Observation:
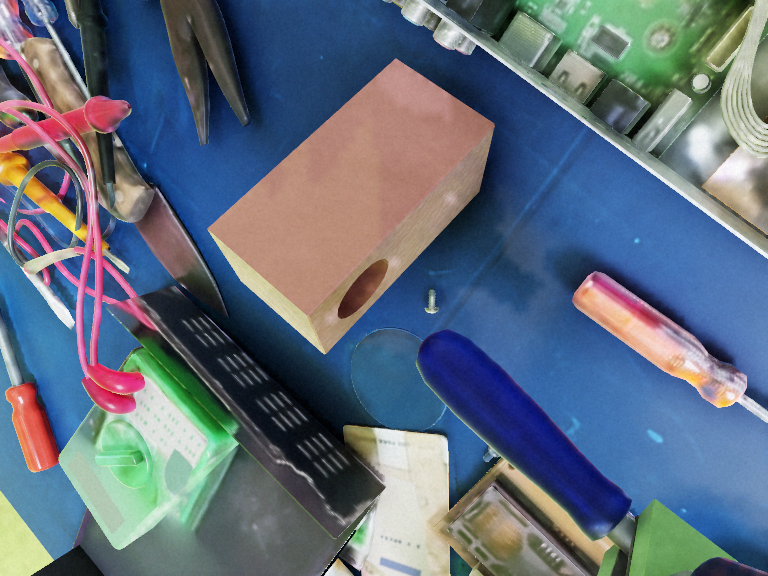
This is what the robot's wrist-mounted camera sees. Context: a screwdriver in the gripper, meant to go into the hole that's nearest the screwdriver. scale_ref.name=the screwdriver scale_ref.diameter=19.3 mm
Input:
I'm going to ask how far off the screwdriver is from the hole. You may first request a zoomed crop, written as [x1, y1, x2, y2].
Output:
[250, 110, 660, 520]
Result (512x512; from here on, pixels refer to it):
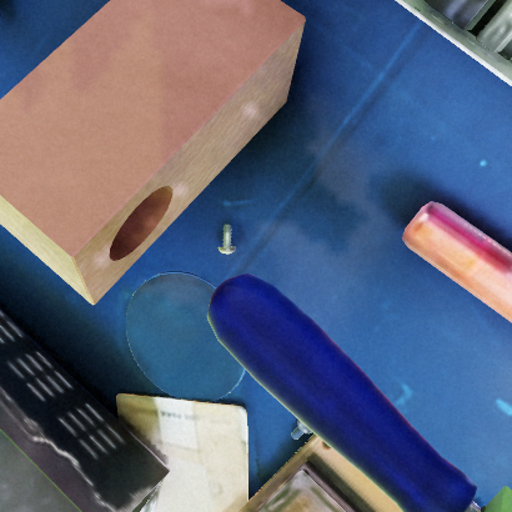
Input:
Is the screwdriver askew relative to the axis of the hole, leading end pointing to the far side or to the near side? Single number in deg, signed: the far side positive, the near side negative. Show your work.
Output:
If it were straight, the screwdriver would be seen about 81° from end-on
It's seen about 74° from end-on
Its back end leans 81 - 74 = 7° to the near side, so its leading end points to the far side
Answer: 7
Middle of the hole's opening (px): (141, 223)
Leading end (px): (221, 289)
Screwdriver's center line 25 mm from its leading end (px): (296, 361)
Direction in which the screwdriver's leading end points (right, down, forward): [-0.66, -0.64, 0.39]
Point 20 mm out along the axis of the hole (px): (201, 272)
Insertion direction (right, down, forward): [-0.75, -0.61, 0.27]
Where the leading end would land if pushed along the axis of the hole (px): (141, 223)
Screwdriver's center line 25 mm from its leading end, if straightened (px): (303, 356)
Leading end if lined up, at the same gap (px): (221, 289)
